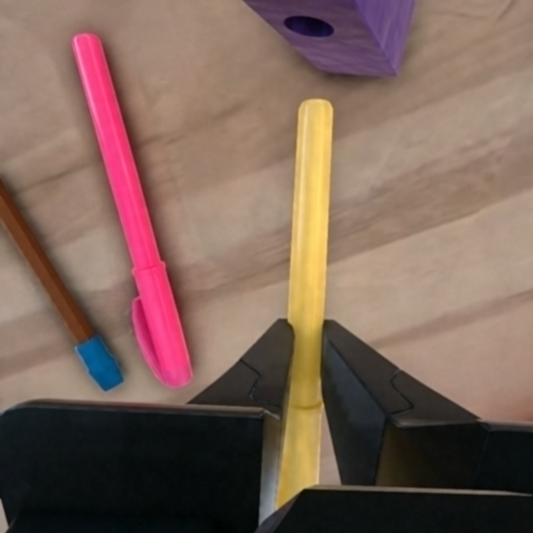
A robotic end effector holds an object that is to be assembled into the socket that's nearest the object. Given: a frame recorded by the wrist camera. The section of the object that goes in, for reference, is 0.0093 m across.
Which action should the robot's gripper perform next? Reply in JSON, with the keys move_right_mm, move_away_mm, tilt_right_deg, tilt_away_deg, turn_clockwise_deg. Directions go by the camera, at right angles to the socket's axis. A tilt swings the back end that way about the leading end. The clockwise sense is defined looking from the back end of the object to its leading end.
{"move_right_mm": -5.9, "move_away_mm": 4.2, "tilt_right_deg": -9, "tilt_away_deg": 9, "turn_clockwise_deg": 0}
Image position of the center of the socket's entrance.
(308, 27)
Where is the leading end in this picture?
(316, 104)
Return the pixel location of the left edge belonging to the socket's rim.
(283, 22)
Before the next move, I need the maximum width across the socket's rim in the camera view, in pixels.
52 px
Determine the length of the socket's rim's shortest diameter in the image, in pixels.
20 px
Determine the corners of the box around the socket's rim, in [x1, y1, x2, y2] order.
[283, 15, 334, 37]
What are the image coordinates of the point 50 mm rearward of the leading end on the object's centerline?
(307, 288)
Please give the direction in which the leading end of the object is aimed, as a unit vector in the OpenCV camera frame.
[0.04, -1.00, -0.09]
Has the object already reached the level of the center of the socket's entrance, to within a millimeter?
no
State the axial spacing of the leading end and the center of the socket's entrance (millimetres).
19 mm
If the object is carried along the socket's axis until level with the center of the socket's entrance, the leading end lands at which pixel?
(332, 25)
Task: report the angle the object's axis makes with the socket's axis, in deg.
13°
